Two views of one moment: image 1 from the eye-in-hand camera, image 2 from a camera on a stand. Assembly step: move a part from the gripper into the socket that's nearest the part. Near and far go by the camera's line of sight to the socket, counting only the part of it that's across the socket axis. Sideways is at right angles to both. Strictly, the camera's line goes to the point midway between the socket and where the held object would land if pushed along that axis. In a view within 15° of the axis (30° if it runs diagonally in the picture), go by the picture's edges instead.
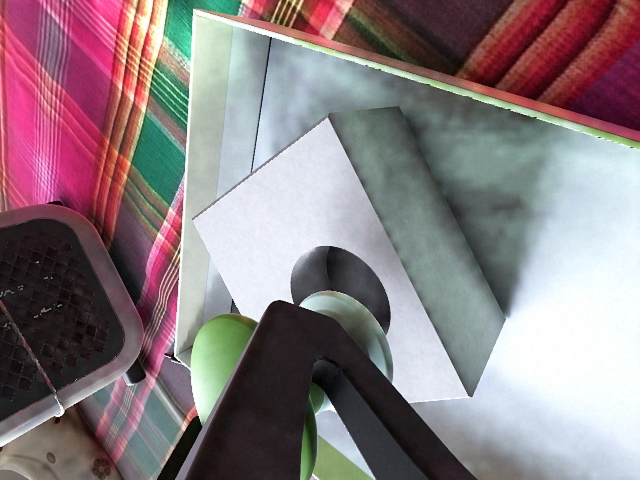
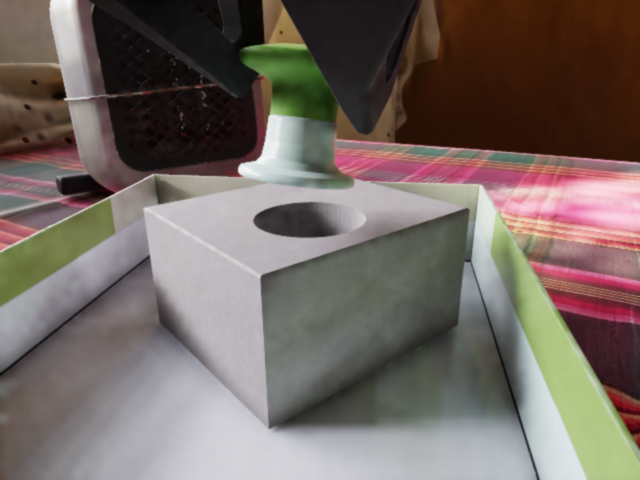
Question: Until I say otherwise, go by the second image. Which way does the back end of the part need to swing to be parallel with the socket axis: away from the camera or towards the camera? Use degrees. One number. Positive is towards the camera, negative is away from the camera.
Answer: 8
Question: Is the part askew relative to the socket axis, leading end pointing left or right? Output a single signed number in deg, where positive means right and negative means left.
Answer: -8
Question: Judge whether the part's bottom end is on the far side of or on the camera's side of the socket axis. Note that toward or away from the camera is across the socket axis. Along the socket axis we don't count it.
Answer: camera's side
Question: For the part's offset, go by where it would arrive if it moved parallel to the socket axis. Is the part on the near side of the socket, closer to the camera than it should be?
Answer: Yes
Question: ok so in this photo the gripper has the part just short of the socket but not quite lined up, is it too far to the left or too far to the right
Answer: too far to the left
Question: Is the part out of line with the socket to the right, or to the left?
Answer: left
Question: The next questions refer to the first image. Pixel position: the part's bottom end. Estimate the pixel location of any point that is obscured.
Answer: (339, 351)
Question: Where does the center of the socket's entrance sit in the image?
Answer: (336, 301)
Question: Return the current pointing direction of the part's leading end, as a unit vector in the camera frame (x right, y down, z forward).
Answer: [0.65, -0.13, 0.75]
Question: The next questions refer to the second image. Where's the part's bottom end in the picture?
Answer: (296, 180)
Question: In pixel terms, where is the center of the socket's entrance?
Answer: (309, 218)
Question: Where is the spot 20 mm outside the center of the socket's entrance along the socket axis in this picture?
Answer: (308, 150)
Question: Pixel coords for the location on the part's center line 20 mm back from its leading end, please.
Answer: (305, 102)
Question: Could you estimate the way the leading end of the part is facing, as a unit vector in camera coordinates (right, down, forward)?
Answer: [-0.13, 0.97, 0.22]
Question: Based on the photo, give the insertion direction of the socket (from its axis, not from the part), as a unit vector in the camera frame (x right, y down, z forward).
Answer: [0.01, 0.93, 0.36]
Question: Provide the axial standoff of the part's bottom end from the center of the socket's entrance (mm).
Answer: 14.0
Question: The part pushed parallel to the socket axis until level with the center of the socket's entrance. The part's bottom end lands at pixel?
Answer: (297, 229)
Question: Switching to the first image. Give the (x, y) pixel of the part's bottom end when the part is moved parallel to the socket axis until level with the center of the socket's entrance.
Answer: (366, 325)
